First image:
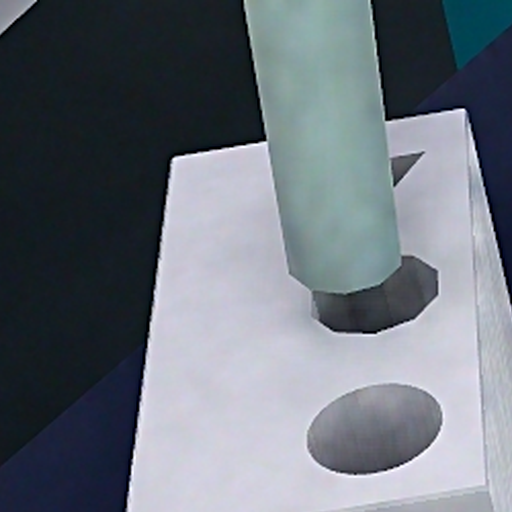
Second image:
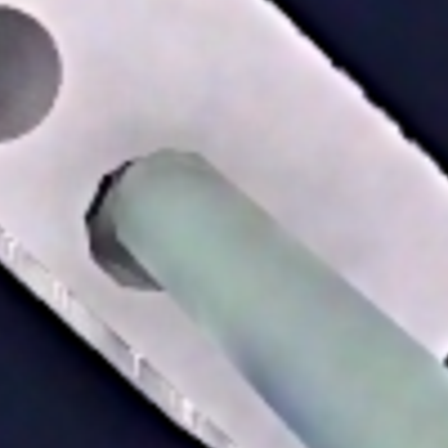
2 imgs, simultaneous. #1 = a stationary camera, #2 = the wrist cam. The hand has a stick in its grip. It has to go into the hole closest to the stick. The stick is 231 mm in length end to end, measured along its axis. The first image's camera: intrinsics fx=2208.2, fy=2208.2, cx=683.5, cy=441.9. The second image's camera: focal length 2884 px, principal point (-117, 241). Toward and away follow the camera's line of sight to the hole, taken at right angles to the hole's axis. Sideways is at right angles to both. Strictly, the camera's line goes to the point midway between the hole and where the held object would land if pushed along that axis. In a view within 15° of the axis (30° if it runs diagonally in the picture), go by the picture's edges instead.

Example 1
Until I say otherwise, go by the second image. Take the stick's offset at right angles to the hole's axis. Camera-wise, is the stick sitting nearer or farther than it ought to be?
nearer

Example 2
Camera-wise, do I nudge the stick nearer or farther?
farther

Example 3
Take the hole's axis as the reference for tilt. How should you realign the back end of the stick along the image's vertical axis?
Tilt it up

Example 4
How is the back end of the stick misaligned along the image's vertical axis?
Tilted down

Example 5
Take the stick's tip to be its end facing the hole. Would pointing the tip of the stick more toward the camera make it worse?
No

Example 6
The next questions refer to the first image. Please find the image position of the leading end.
(345, 259)

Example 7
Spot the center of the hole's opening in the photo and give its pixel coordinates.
(374, 293)

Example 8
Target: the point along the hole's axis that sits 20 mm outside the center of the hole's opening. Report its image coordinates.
(334, 147)

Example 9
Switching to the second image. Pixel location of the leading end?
(169, 207)

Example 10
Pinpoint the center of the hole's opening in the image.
(152, 223)

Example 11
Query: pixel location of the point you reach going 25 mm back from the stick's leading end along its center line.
(228, 264)

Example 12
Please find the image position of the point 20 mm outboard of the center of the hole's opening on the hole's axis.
(211, 252)

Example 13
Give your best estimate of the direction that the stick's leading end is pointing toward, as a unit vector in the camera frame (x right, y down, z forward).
[-0.13, -0.23, 0.96]

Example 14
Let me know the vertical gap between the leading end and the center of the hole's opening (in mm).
6.7

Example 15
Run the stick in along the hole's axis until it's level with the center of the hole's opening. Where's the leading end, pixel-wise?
(150, 198)

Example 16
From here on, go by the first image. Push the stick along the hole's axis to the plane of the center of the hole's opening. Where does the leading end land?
(358, 306)

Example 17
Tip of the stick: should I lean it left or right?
Right.

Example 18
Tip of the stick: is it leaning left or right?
Left.
